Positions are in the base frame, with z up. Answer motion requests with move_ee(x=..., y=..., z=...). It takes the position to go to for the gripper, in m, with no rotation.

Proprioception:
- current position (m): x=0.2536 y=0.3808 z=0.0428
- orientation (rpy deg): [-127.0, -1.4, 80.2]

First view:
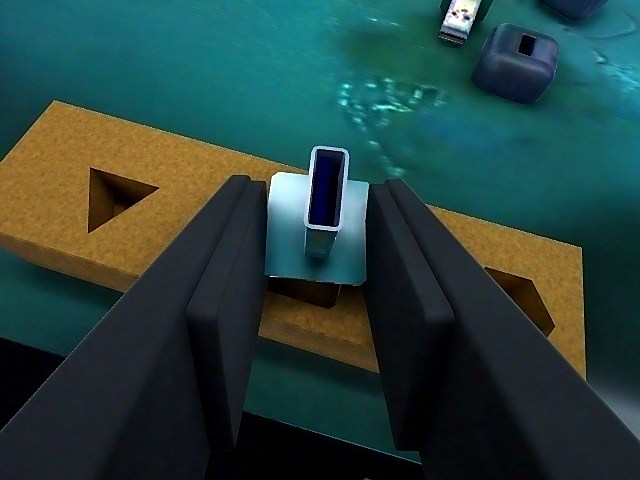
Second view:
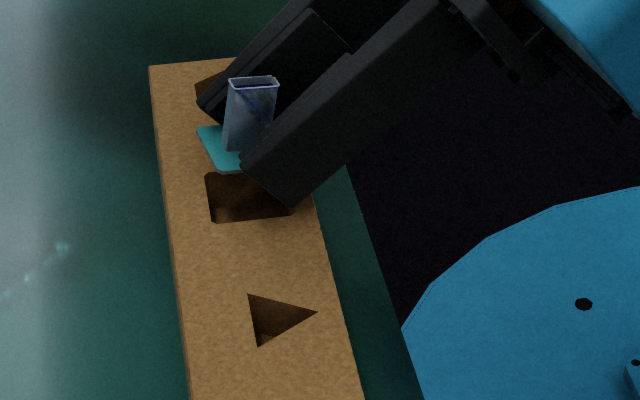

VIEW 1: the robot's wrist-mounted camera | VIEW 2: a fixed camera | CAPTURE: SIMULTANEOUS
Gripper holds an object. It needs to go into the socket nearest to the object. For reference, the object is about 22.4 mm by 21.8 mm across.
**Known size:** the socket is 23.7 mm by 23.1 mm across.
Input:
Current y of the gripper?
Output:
0.3808
